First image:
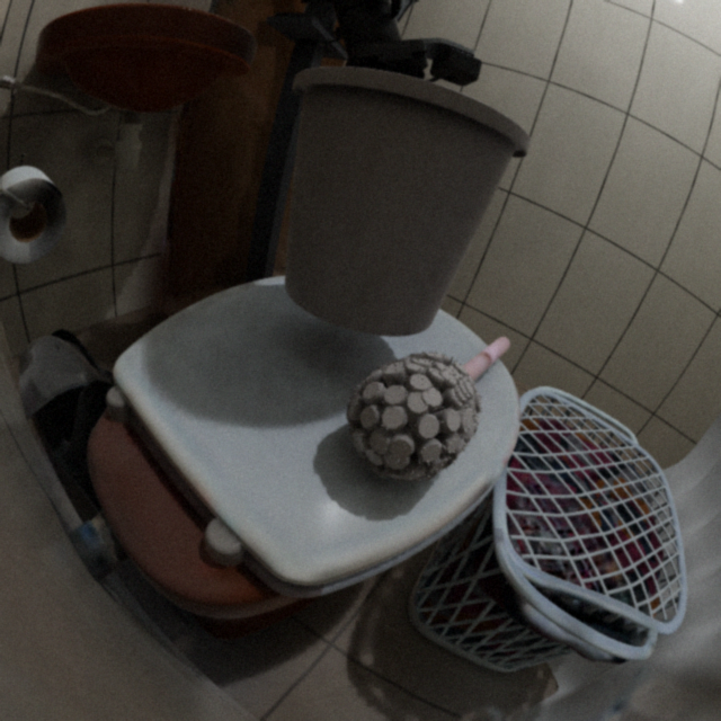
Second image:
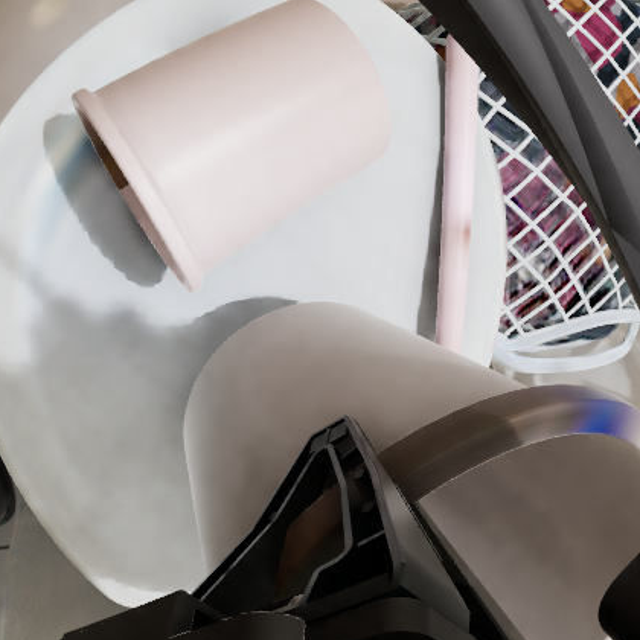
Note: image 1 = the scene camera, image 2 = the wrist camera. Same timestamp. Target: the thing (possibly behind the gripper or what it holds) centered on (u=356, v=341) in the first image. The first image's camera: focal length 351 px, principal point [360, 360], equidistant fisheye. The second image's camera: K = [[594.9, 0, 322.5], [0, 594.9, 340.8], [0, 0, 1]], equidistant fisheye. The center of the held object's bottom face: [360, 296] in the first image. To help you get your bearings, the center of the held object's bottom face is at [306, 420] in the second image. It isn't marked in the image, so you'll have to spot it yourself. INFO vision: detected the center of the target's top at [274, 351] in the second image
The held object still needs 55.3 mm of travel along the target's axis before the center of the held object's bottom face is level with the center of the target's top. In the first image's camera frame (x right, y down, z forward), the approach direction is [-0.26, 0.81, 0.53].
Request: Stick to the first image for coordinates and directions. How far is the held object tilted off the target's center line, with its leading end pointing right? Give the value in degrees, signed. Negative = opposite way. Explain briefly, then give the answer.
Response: Leading end at [360, 296]
50 mm back along its center line: [374, 244]
If it were straight, that would be at [375, 244]
The difference has a component of 1.0 px left
At about 1.19 px/mm, that's 1.0 / 1.19 = 0.8 mm
Its back end leans asin(0.8 / 50) = 1° that way, so its leading end points right
Answer: 1
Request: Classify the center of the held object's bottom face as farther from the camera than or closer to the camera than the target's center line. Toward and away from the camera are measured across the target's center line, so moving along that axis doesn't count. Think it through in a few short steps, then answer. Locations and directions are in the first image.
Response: The first image: leading end at [360, 296], target at [356, 341]
The second image: leading end at [306, 420], target at [274, 351]
Let g be the gap along the axis, d the offset away from the first image's camera, and s the offset to the right in the first image
s ≈ -8.7 mm
In the first image it looks 39.4 mm out along the axis: 0.87 g + 0.49 d + 0.01 s = 39.4
In the second image it looks 40.0 mm out along the axis: 0.47 g - 0.87 d + 0.18 s = 40.0
Solving: g = 55.4 mm, d = -17.8 mm
Answer: closer
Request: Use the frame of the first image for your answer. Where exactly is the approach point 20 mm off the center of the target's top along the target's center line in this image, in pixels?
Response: [361, 324]
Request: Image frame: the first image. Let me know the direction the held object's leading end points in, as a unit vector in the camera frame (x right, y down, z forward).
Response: [-0.24, 0.81, 0.53]
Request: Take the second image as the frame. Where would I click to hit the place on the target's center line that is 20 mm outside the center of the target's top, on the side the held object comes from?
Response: [285, 363]
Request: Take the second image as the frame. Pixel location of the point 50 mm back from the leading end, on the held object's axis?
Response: [343, 468]
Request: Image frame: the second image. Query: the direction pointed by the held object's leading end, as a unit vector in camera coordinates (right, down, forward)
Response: [-0.37, -0.35, 0.86]
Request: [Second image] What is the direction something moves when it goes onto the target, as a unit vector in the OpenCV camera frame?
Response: [-0.38, -0.33, 0.86]
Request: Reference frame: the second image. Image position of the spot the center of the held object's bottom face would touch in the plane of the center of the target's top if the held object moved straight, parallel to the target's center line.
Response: [275, 381]
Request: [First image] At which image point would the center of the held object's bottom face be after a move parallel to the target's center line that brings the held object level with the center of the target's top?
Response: [345, 347]
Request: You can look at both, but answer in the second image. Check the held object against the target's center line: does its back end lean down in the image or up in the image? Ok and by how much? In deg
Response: down, 1°
